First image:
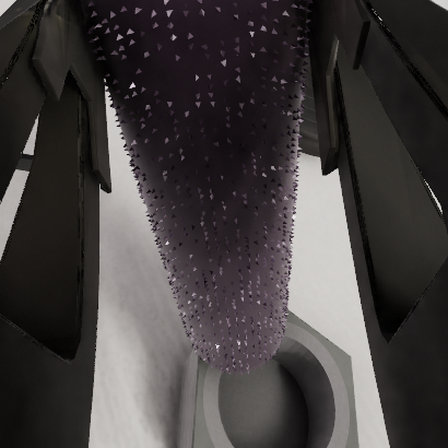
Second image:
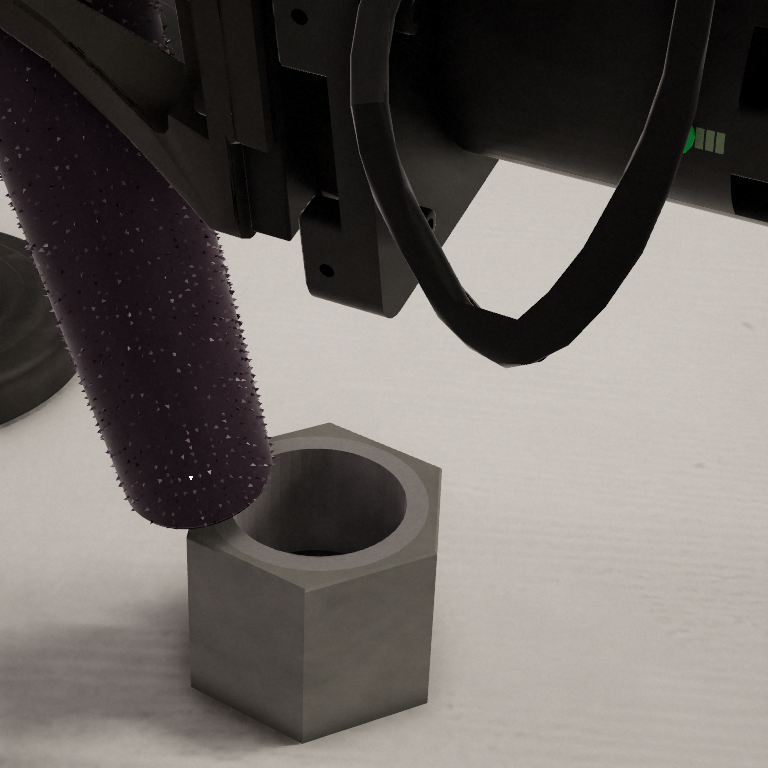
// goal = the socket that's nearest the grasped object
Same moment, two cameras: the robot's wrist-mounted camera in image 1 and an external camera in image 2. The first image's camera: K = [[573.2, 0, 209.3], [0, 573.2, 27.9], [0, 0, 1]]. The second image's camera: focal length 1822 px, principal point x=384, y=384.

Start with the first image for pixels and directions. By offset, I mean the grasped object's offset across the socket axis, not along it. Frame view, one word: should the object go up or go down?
down
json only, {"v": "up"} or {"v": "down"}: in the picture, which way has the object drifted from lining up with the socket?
{"v": "up"}
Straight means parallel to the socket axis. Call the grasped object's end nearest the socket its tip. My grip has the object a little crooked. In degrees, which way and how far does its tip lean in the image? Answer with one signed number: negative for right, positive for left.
-14°
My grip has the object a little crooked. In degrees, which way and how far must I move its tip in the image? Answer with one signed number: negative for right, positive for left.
14°
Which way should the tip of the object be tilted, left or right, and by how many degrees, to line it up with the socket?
Left, 14 degrees
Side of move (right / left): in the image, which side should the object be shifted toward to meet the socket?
Right
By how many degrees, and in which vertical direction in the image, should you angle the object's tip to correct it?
5° up
